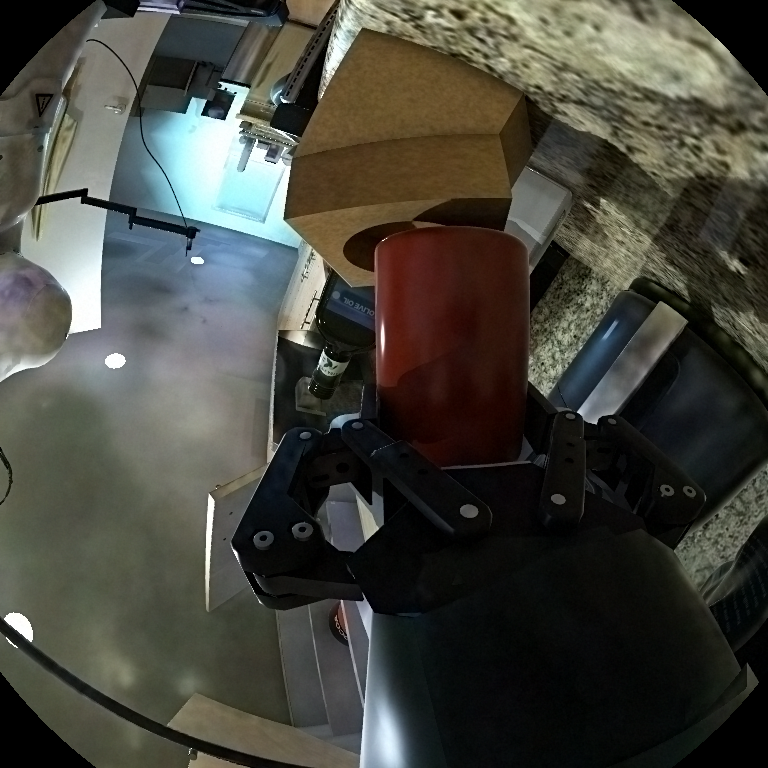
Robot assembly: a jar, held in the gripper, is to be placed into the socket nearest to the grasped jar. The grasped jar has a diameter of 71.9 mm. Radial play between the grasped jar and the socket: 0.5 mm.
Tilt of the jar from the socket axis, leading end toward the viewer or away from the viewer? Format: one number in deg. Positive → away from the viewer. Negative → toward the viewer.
-12.7
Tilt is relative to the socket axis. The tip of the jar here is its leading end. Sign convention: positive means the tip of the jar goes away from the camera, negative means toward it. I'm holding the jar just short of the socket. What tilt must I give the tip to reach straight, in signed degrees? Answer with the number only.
12.7
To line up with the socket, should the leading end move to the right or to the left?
Left
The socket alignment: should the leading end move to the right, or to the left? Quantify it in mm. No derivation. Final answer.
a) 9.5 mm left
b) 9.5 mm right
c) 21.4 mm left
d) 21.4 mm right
c
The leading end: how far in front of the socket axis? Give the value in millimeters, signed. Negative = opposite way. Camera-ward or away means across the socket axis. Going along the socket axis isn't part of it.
26.4
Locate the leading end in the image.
(451, 243)
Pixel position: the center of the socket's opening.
(409, 253)
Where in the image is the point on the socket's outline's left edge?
(345, 257)
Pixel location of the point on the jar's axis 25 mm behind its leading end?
(452, 295)
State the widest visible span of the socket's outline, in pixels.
132 px
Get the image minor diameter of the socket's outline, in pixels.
54 px
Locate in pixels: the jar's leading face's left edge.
(378, 245)
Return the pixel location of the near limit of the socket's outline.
(403, 221)
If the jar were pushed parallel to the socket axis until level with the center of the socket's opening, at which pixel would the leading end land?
(450, 230)
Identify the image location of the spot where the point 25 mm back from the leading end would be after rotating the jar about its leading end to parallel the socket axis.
(453, 293)
